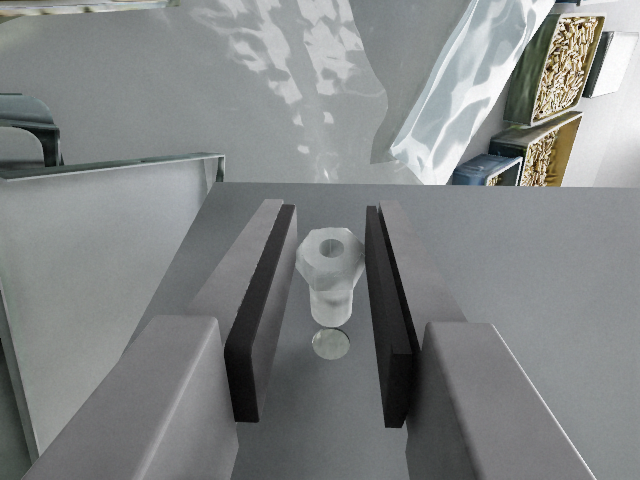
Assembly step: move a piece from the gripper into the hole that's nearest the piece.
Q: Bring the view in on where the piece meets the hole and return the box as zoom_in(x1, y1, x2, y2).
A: zoom_in(210, 170, 440, 400)
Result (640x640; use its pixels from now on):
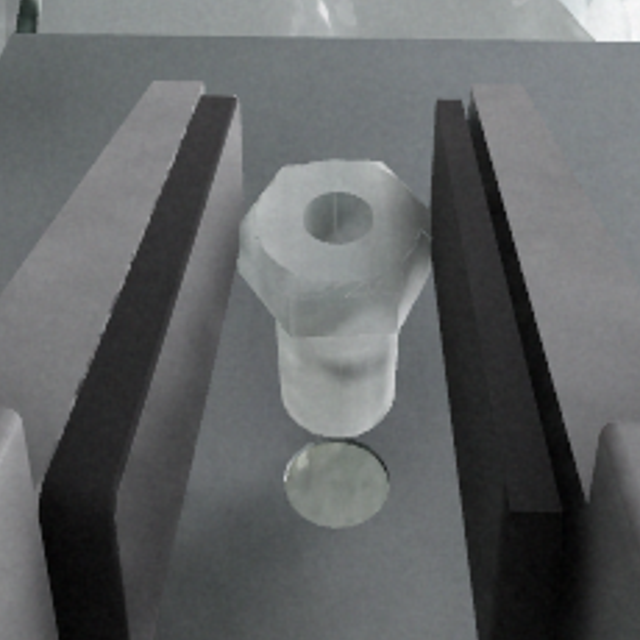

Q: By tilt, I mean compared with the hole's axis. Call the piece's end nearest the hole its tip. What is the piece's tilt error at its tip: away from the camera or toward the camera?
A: The tip is off by 5.6° away from the camera.

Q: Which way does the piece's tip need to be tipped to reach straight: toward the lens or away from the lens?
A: Toward the lens, by 5.6°.

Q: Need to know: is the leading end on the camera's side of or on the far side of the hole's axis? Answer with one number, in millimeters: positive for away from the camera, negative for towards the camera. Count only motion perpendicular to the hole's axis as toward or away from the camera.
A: -0.2
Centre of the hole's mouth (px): [336, 481]
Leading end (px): [337, 392]
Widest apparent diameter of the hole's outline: 105 px
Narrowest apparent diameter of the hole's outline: 90 px
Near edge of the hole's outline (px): [336, 528]
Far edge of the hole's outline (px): [337, 437]
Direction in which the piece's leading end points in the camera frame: [0.02, 0.70, 0.71]
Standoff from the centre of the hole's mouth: 15.3 mm
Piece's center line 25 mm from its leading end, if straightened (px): [338, 196]
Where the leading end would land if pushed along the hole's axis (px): [337, 482]
